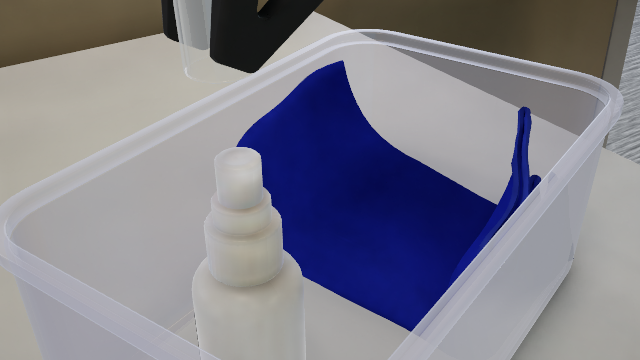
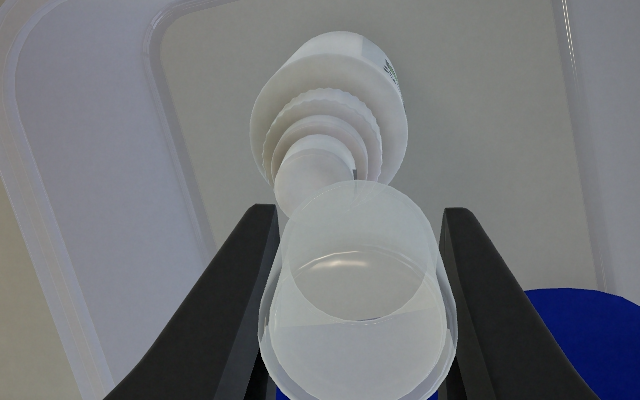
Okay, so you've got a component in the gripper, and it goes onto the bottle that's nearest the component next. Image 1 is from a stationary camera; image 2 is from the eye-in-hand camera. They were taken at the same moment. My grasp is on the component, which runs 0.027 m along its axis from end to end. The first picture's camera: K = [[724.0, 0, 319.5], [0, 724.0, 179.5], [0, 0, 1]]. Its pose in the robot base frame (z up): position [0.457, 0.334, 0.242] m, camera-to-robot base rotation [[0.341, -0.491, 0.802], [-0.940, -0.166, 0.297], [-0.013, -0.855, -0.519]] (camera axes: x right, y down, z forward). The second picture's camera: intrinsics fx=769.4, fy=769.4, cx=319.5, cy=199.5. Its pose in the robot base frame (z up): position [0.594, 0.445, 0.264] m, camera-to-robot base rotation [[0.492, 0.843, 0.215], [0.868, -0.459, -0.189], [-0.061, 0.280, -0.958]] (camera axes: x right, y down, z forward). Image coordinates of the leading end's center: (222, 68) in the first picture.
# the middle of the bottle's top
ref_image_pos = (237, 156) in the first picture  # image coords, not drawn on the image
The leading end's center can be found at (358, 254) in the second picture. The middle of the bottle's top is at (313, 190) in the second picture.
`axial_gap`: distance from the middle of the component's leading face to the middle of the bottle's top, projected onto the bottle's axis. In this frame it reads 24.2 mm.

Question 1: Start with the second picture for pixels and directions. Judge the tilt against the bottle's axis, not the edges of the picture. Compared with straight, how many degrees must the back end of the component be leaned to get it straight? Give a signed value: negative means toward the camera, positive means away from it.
+1.6°
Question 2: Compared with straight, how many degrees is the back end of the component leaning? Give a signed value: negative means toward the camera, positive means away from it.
-1.6°
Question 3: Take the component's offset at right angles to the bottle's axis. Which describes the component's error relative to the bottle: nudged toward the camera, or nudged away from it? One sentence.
It's nudged away from the camera.
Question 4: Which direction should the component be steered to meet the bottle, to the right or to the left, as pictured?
It should be steered to the left.
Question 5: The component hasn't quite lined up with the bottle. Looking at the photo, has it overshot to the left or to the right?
It has overshot to the right.
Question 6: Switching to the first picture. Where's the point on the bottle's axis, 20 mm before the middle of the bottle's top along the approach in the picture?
(232, 93)
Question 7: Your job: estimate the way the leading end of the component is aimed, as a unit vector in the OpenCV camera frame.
[0.04, 0.85, 0.53]
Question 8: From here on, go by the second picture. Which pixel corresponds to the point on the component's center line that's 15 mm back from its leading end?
(357, 295)
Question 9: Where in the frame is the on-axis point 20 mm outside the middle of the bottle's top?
(304, 227)
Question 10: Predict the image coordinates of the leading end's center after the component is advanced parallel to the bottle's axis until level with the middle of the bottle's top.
(359, 204)
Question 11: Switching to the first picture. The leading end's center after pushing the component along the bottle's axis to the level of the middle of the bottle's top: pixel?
(229, 144)
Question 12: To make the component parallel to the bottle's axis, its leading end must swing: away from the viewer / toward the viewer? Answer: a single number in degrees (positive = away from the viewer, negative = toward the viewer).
-0.3
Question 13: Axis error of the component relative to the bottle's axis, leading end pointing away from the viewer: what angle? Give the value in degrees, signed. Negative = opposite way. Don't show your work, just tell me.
0.3
